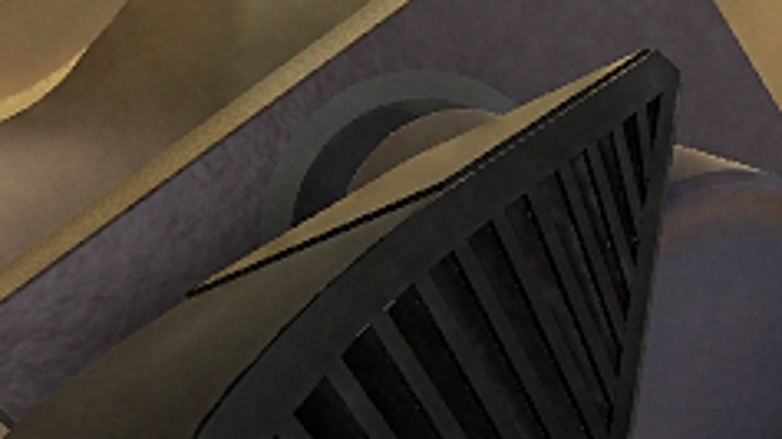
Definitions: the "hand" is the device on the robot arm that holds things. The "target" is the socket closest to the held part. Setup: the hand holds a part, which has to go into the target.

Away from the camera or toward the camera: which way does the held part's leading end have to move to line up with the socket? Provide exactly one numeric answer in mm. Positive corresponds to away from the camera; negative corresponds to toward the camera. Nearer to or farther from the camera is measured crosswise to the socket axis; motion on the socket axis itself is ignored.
2.5
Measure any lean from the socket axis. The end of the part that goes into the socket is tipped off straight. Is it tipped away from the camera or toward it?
toward
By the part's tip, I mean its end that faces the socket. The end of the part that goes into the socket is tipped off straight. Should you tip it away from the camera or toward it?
away
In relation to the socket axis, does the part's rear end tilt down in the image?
Yes
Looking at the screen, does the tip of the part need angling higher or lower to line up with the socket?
Lower
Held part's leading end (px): (455, 231)
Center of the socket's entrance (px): (429, 236)
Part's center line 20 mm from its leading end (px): (547, 290)
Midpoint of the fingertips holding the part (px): (676, 236)
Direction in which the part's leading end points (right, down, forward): [-0.52, -0.23, 0.82]
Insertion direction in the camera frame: [-0.47, -0.01, 0.88]
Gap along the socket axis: 14.4 mm
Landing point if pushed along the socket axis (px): (411, 224)
